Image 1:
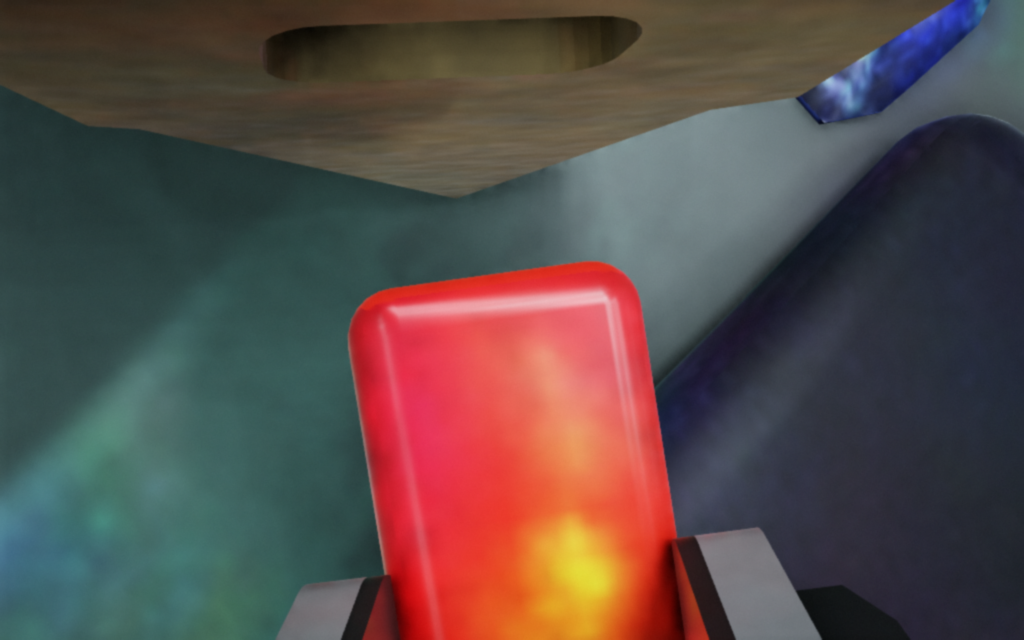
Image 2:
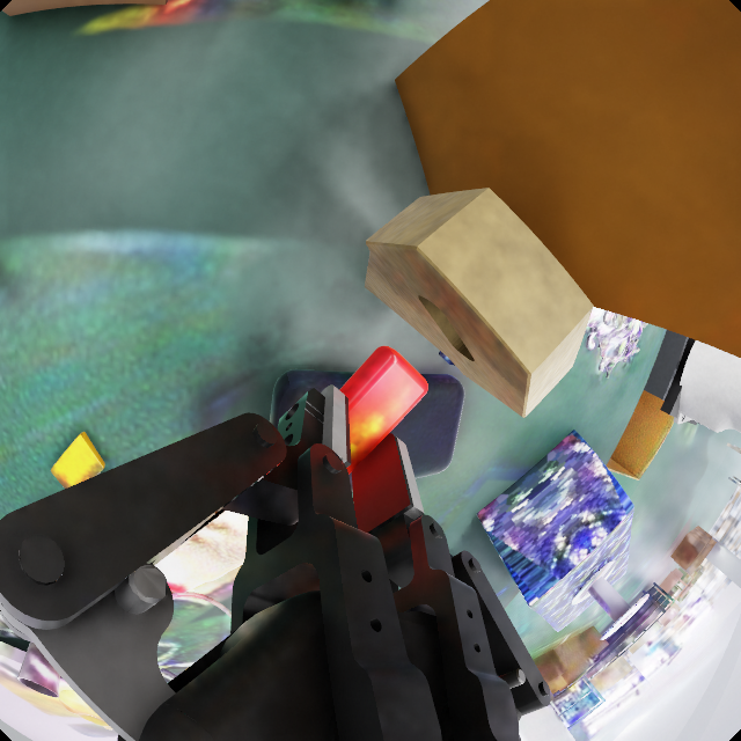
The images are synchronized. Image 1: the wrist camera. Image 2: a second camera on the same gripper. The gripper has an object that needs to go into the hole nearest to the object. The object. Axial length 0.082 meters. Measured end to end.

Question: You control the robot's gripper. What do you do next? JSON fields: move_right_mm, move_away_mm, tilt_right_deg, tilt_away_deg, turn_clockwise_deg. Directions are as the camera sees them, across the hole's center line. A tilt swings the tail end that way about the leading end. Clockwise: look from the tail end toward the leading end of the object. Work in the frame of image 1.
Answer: {"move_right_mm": -2.0, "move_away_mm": -3.3, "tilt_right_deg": -6, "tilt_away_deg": 1, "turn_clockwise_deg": 0}
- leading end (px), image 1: [483, 274]
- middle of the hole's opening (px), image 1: [447, 52]
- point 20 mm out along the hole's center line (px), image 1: [460, 304]
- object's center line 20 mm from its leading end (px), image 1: [520, 509]
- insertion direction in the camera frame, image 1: [-0.05, -1.00, -0.02]
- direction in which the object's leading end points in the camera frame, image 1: [-0.16, -0.99, -0.02]
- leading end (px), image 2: [409, 363]
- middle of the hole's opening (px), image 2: [447, 329]
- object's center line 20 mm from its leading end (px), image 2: [372, 404]
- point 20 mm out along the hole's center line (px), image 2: [405, 367]
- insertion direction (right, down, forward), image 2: [0.74, -0.67, -0.01]
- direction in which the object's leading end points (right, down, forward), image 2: [0.67, -0.74, -0.05]
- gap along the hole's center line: 17.6 mm
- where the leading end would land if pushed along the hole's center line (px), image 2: [445, 330]
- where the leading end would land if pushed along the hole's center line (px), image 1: [472, 62]
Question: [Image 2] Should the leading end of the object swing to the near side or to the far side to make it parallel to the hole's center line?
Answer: far side
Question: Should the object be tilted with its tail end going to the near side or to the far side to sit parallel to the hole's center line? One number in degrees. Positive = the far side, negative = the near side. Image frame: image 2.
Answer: -2.6
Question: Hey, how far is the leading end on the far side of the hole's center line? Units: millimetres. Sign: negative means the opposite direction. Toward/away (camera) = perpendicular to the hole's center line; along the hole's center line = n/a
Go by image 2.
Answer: +3.8
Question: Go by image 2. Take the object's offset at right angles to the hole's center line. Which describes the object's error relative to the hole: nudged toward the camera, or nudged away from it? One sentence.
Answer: It's nudged away from the camera.
